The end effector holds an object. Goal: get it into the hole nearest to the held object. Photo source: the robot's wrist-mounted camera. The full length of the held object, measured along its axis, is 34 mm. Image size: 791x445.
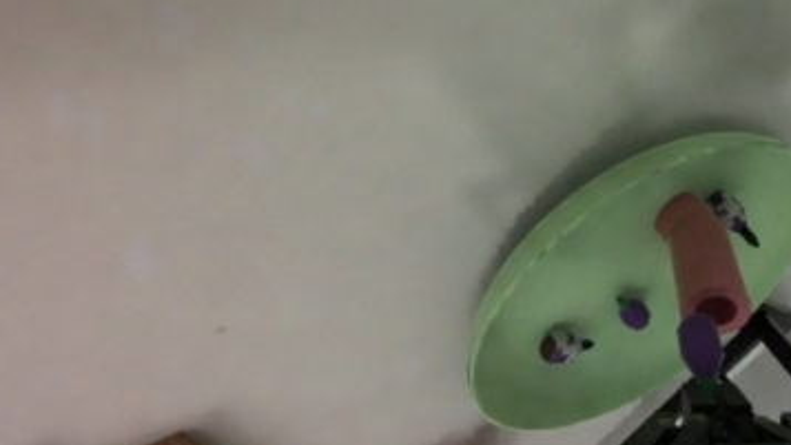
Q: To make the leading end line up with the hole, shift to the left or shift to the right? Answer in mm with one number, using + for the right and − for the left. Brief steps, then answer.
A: Leading end at x=695, y=321, hole at x=716, y=312
Gap along the axis ≈ 11.2 mm
Pushed straight in, it lands at x=690, y=299
Its miss has a component of 21.7 px to the left
Scale that way ≈ 2.54 px/mm
Offset = 21.7 / 2.54 = 8.5 mm
Answer: 8.5

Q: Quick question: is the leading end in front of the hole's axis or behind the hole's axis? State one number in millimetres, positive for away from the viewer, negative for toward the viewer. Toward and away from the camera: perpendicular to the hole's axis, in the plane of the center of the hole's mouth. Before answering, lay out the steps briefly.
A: Leading end at x=695, y=321, hole at x=716, y=312
Gap along the axis ≈ 11.2 mm
Pushed straight in, it lands at x=690, y=299
Its miss has a component of 16.7 px toward the viewer
Scale that way ≈ 1.78 px/mm
Offset = 16.7 / 1.78 = 9.4 mm
Answer: -9.4

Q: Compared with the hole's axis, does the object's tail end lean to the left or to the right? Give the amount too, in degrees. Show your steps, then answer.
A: Leading end at x=695, y=321
20 mm back along its center line: x=705, y=371
If it were straight, that would be at x=704, y=367
The difference has a component of 0.0 px to the right
At about 2.92 px/mm, that's 0.0 / 2.92 = 0.0 mm
Its tail end leans asin(0.0 / 20) = 0° that way
Answer: 0°

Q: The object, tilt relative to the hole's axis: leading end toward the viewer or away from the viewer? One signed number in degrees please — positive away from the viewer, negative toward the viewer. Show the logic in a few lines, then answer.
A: If it were straight, the object would be seen about 49° from end-on
It's seen about 56° from end-on
Its tail end leans 56 - 49 = 7° away from the viewer, so its leading end points toward the viewer
Answer: -7
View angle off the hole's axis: 49°
